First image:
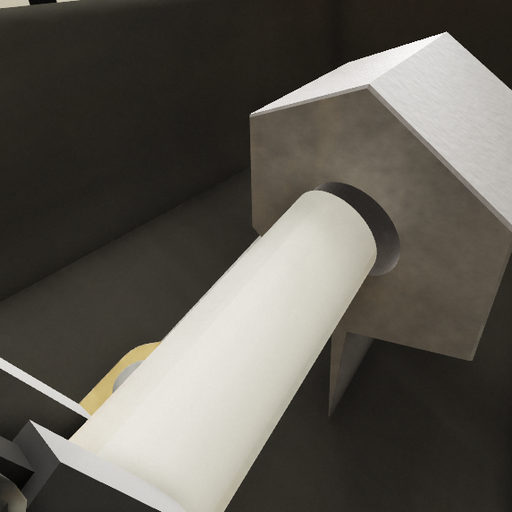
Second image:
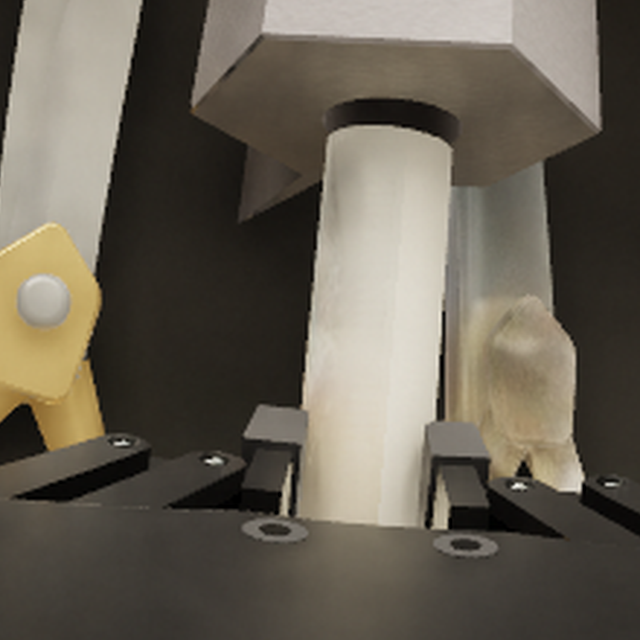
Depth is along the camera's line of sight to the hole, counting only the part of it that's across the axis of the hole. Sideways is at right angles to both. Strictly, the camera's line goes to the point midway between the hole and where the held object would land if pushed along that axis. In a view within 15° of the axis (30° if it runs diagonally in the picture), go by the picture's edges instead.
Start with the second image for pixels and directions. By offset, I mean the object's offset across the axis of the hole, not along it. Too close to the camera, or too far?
Too close.
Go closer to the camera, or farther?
Farther.
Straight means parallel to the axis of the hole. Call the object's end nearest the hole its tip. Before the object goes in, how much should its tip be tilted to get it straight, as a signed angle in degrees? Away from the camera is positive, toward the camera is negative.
+4°
